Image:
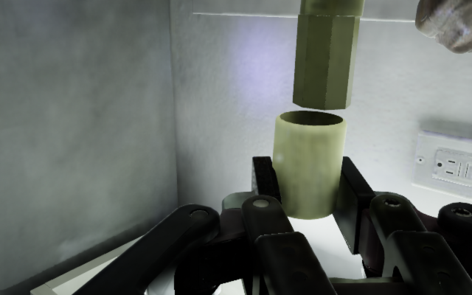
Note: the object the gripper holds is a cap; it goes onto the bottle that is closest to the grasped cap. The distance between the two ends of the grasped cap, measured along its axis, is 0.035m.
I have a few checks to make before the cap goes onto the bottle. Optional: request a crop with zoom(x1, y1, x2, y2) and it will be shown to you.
zoom(230, 70, 400, 240)
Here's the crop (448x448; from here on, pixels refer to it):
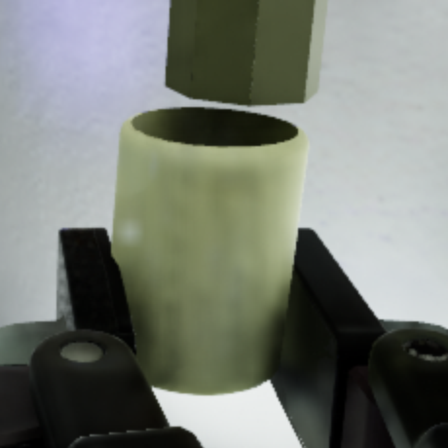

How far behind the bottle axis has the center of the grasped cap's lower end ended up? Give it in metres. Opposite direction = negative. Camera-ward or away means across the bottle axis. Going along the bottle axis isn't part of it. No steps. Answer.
-0.0072

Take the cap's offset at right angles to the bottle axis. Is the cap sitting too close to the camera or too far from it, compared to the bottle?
Too close

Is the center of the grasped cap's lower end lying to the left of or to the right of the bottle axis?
left

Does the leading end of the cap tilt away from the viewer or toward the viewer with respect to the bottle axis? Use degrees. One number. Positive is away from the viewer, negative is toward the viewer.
0
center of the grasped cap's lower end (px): [213, 125]
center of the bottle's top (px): [240, 89]
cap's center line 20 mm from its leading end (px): [203, 265]
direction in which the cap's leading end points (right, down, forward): [0.02, -0.95, -0.31]
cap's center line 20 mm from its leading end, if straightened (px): [202, 265]
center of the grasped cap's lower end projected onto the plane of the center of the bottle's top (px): [216, 99]
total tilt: 0°
